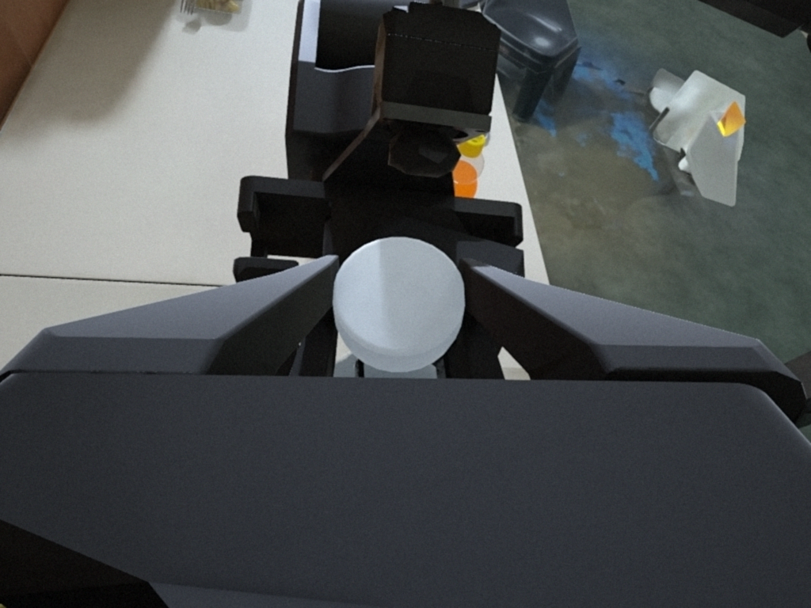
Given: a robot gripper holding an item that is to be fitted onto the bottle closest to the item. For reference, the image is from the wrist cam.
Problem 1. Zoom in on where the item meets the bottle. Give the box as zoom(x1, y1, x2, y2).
zoom(290, 220, 530, 460)
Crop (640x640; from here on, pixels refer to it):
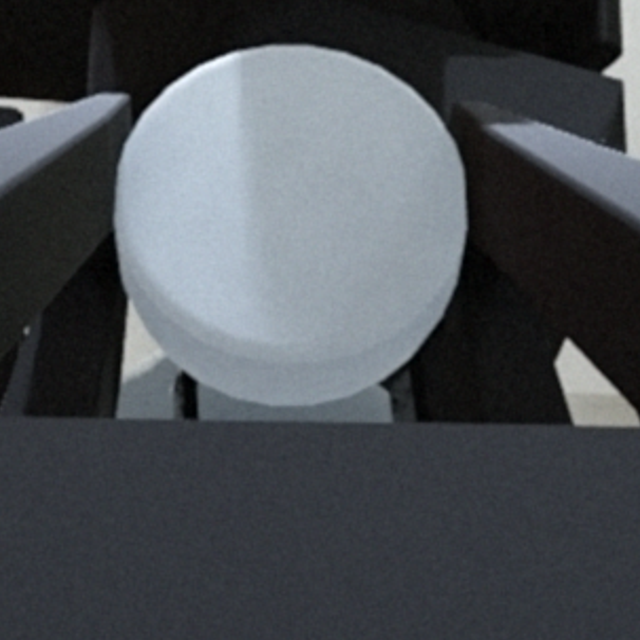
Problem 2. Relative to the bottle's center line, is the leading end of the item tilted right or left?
Right
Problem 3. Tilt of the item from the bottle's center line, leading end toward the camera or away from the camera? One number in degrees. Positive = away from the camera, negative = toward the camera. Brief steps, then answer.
If it were straight, the item would be seen about 32° from end-on
It's seen about 24° from end-on
Its top leans 32 - 24 = 8° toward the camera, so its leading end points away from the camera
Final answer: 8
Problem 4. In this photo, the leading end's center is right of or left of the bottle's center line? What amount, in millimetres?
6.9 mm left
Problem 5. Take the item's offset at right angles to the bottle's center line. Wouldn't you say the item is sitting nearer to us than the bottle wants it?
No
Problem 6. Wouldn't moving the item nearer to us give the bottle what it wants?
Yes
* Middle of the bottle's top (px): [307, 401]
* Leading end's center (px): [288, 249]
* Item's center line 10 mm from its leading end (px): [291, 200]
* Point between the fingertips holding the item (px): [289, 162]
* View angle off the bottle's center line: 26°
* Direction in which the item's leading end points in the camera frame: [-0.04, 0.43, 0.90]
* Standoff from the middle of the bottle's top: 10.1 mm
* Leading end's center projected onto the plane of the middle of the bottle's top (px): [270, 300]
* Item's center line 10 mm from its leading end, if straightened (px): [310, 190]
